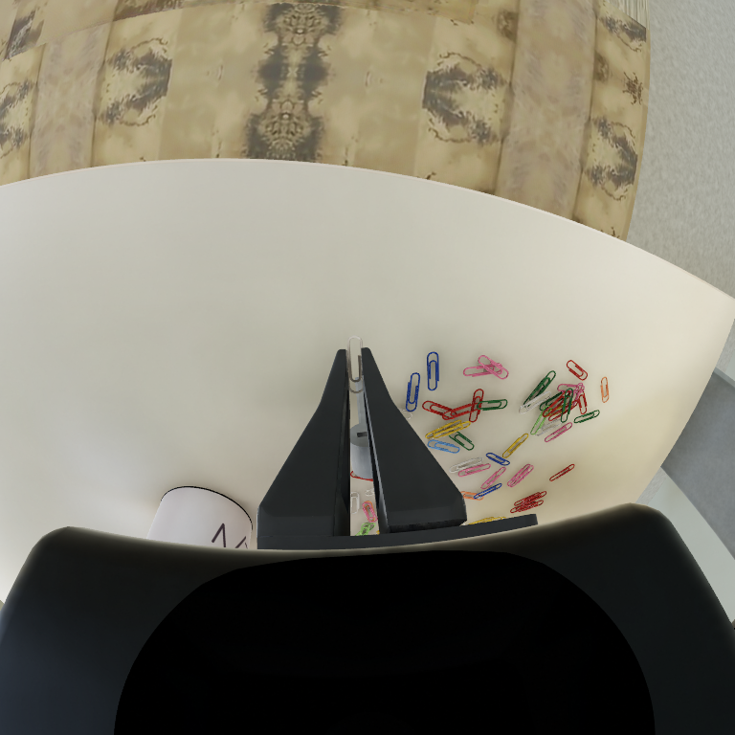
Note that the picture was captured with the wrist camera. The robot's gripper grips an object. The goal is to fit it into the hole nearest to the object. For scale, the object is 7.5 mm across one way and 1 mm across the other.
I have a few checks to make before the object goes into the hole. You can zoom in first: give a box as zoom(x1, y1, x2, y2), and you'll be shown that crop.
zoom(280, 310, 420, 450)
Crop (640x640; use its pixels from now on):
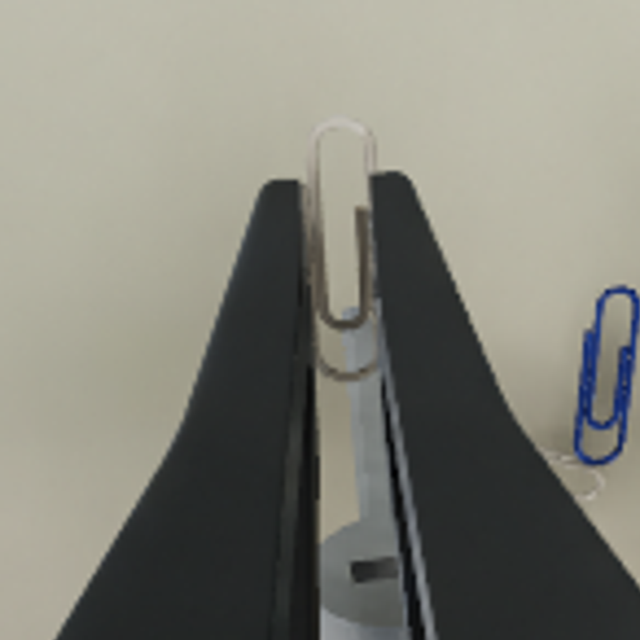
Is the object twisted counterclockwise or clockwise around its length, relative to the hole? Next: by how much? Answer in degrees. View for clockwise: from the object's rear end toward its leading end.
4 degrees clockwise
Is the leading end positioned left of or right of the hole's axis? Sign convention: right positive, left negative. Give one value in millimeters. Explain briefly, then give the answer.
Leading end at (349, 381), hole at (395, 567)
Gap along the axis ≈ 23.2 mm
Pushed straight in, it lands at (375, 570)
Its miss has a component of 20.5 px left
Scale that way ≈ 9.73 px/mm
Offset = 20.5 / 9.73 = 2.1 mm
=> -2.1
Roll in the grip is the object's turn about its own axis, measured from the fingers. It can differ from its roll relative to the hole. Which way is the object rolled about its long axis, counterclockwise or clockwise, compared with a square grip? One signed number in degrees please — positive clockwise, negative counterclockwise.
1
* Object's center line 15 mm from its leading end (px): (340, 241)
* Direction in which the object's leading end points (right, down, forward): [0.04, 0.88, 0.47]
